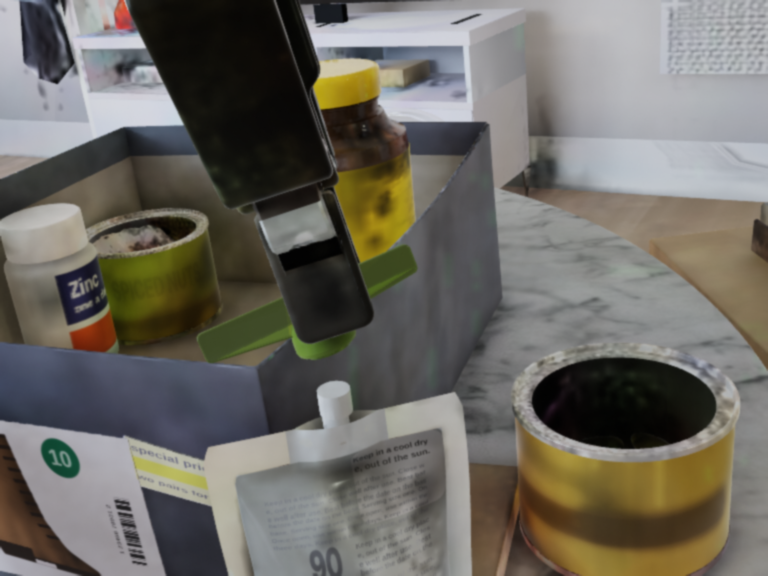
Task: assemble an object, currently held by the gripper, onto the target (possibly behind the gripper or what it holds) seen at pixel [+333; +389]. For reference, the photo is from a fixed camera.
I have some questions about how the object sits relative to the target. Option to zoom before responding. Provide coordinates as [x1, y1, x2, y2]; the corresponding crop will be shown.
[280, 310, 380, 410]
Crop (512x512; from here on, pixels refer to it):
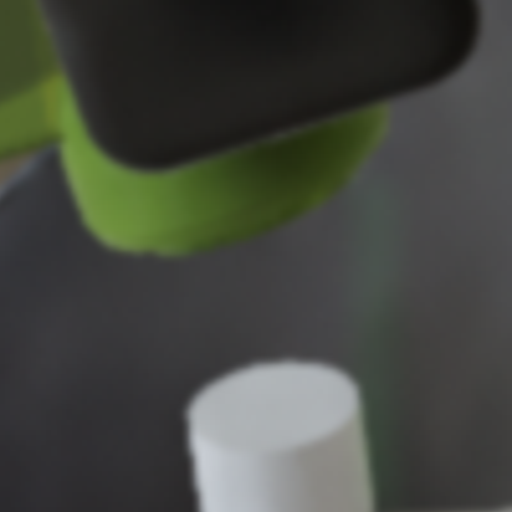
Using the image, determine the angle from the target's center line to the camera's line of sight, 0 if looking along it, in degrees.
61
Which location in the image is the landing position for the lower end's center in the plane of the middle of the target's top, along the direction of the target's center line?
(282, 404)
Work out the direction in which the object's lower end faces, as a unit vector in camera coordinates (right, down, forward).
[0.35, 0.91, 0.24]
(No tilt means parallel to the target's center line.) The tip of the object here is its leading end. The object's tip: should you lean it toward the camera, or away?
away
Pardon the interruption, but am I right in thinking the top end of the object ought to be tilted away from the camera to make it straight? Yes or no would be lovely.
No
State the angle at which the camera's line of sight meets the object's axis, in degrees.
74
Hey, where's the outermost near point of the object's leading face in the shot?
(254, 249)
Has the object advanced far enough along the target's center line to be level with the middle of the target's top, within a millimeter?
no
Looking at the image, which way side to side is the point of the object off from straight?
Right
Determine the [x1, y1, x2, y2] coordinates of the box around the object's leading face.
[111, 131, 396, 274]
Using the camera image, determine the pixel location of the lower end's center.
(254, 201)
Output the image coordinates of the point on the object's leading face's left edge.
(110, 257)
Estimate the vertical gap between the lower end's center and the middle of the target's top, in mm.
13.0
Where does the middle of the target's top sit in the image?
(273, 406)
